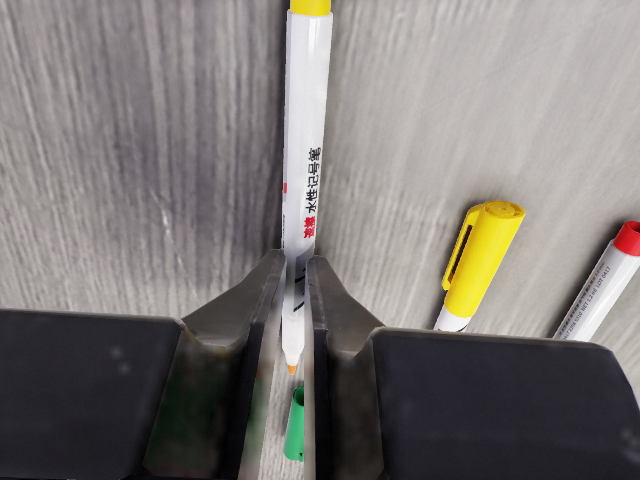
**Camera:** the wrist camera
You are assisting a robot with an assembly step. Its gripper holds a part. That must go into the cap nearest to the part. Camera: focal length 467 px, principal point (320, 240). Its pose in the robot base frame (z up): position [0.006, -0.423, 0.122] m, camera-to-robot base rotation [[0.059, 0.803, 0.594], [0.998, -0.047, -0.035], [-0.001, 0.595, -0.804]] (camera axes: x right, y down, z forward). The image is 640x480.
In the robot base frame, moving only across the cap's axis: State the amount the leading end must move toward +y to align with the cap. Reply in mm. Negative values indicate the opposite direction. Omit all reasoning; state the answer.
7.1
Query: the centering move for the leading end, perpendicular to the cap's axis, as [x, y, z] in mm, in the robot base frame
[1.4, 7.1, -0.3]
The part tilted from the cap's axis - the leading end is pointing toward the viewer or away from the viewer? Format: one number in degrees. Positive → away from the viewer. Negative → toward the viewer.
1
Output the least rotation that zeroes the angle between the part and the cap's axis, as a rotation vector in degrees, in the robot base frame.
[0, -1, -4]
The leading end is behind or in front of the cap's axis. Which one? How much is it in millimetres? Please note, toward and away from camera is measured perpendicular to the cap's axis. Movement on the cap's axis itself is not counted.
in front, 1.1 mm
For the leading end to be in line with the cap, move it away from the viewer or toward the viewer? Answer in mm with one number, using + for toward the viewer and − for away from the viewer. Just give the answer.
-1.1
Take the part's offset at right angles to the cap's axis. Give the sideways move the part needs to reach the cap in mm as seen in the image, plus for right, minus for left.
+7.2 mm
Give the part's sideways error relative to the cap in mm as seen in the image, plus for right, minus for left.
-7.2 mm
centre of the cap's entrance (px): (306, 396)
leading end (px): (291, 373)
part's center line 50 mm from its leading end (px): (296, 276)
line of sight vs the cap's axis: 36 degrees
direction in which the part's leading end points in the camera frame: [-0.07, 0.80, 0.60]
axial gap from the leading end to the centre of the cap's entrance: 13.9 mm
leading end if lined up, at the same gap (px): (310, 374)
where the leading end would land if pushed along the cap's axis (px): (288, 395)
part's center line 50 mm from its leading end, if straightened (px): (306, 276)
